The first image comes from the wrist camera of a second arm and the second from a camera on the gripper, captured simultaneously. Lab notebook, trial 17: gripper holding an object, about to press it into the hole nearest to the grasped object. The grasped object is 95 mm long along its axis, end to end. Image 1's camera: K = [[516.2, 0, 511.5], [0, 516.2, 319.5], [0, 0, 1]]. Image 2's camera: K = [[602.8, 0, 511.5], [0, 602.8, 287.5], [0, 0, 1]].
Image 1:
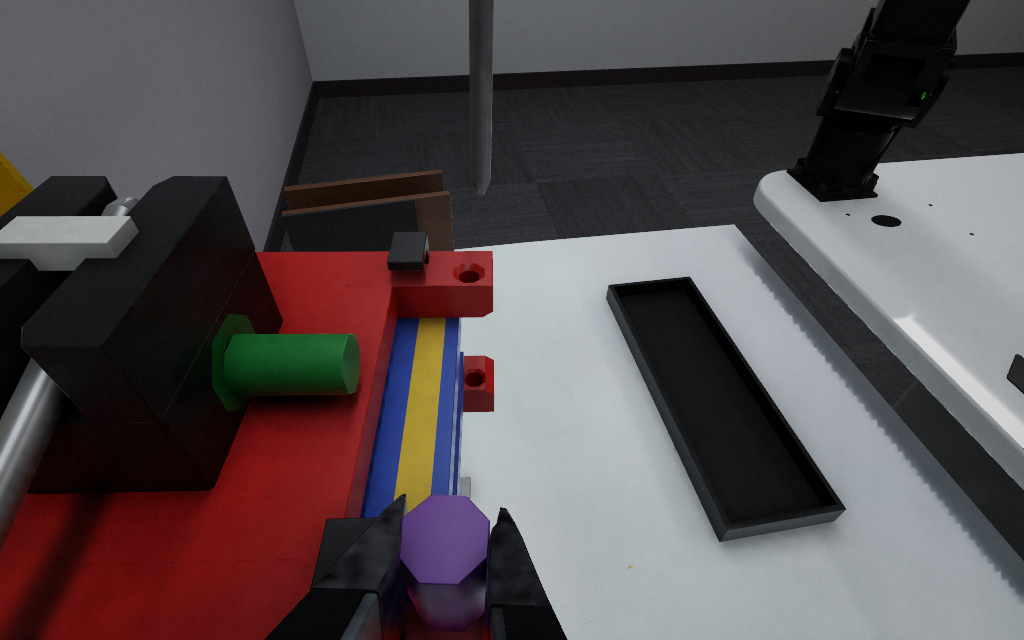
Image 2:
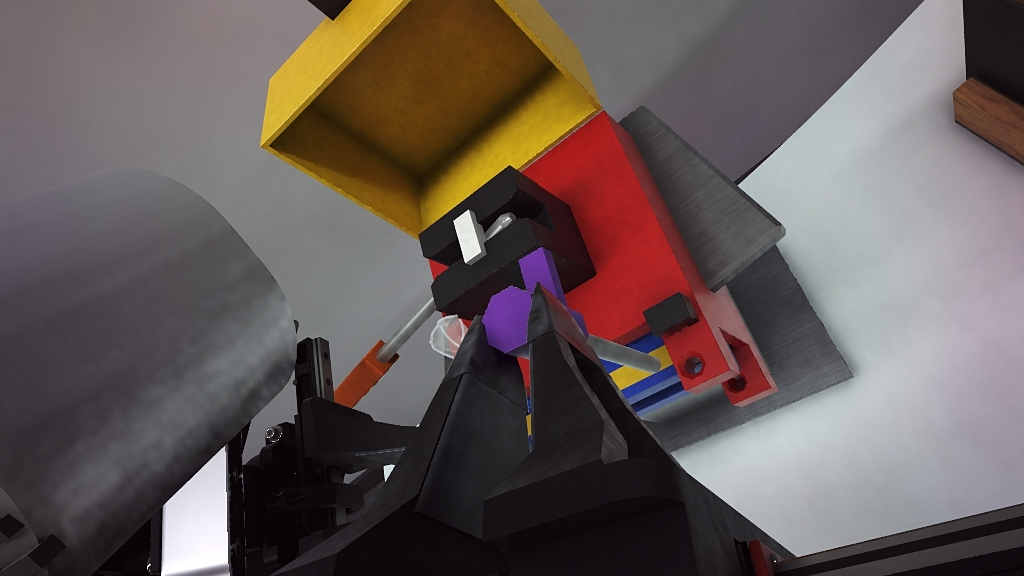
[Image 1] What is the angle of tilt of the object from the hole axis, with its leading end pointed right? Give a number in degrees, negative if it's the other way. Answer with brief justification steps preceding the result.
Leading end at (480, 193)
50 mm back along its center line: (481, 13)
If it were straight, that would be at (475, 14)
The difference has a component of 5.5 px right
At about 4.03 px/mm, that's 5.5 / 4.03 = 1.4 mm
Its back end leans asin(1.4 / 50) = 2° that way, so its leading end points left
Answer: -2
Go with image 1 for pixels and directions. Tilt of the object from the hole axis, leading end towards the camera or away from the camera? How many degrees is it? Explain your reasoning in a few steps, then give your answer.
If it were straight, the object would be seen about 60° from end-on
It's seen about 61° from end-on
Its back end leans 61 - 60 = 1° away from the camera, so its leading end points towards the camera
Answer: towards, 1°
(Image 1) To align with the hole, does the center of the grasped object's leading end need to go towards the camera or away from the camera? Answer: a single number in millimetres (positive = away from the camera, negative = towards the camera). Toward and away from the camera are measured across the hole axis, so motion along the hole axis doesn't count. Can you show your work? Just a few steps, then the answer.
Image 1: leading end at (480, 193), hole at (468, 272)
Image 2: leading end at (658, 366), hole at (691, 364)
Let g be the gap along the axis, d the offset away from image 1's camera, and s the offset to the right in image 1
s ≈ 5.0 mm
In image 1 it looks 24.5 mm out along the axis: 0.78 g + 0.62 d - 0.01 s = 24.5
In image 2 it looks 10.6 mm out along the axis: 0.38 g - 0.61 d - 0.7 s = 10.6
Solving: g = 33.3 mm, d = -2.3 mm
Answer: +2.3
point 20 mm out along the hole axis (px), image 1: (466, 225)
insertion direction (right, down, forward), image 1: [-0.02, 0.72, 0.69]
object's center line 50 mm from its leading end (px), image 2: (594, 346)
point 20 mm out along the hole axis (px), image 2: (672, 357)
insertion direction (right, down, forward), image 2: [0.60, 0.24, 0.76]
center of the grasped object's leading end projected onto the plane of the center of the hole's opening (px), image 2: (691, 378)
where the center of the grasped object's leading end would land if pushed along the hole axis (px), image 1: (483, 276)
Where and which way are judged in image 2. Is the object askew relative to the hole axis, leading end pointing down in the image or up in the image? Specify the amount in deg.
up, 1°
